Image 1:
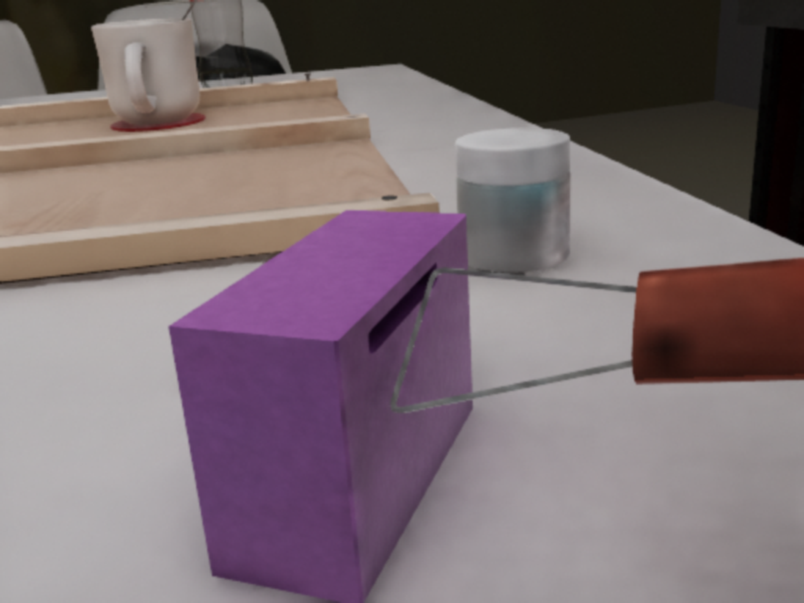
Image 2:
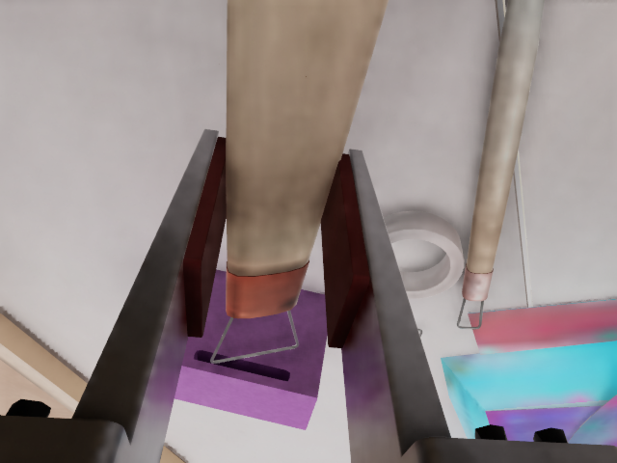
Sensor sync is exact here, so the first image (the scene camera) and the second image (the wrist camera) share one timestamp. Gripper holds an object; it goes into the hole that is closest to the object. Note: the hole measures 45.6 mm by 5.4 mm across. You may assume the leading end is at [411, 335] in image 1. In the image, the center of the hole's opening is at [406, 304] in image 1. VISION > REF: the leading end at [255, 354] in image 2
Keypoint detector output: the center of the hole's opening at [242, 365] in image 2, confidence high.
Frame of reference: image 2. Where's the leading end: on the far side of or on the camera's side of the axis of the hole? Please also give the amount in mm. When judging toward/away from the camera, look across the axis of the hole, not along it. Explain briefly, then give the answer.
Image 2: leading end at [255, 354], hole at [242, 365]
Image 1: leading end at [411, 335], hole at [406, 304]
Let g be the gap along the axis, d the offset away from image 2's camera, and s the offset to the right in image 2
s ≈ 5.6 mm
In image 2 it looks 4.8 mm out along the axis: 0.48 g + 0.88 d - 0.03 s = 4.8
In image 1 it looks 1.5 mm out along the axis: 0.94 g + 0.18 d - 0.28 s = 1.5
Solving: g = 2.4 mm, d = 4.3 mm
Answer: far side, 4.3 mm
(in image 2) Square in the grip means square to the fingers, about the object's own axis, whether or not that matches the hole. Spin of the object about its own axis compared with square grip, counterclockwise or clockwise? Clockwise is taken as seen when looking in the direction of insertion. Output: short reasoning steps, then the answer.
Across its leading end, its midline runs from [210, 363] to [297, 347]
Square in the fingers, that would run from [211, 351] to [298, 357]
So it's rolled about 15° counterclockwise
Answer: counterclockwise
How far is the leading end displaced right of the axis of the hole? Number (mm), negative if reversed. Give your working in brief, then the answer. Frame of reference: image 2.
Leading end at [255, 354], hole at [242, 365]
Gap along the axis ≈ 2.4 mm
Pushed straight in, it lands at [255, 357]
Its miss has a component of 12.1 px right
Scale that way ≈ 2.15 px/mm
Offset = 12.1 / 2.15 = 5.6 mm
Answer: 5.6
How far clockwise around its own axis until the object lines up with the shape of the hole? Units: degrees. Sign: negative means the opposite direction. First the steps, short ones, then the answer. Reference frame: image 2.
Across its leading end, its midline runs from [210, 363] to [297, 347]
Matched to the hole, that would run from [213, 344] to [297, 365]
So it's rolled about 26° counterclockwise
Answer: 26
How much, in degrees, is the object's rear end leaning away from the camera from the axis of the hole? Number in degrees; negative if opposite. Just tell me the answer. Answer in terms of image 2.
-9
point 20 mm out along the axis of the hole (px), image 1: [494, 311]
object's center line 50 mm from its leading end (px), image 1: [646, 322]
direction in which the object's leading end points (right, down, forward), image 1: [-0.90, 0.07, 0.42]
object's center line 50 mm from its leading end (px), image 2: [263, 305]
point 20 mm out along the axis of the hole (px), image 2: [244, 341]
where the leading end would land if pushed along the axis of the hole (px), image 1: [400, 334]
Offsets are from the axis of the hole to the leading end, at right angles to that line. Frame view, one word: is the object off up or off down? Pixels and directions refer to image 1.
down
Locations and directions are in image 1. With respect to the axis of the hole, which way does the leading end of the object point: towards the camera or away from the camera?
away
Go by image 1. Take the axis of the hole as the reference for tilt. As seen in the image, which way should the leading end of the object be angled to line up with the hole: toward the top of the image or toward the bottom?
top
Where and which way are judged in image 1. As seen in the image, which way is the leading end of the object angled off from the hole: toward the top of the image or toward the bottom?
bottom
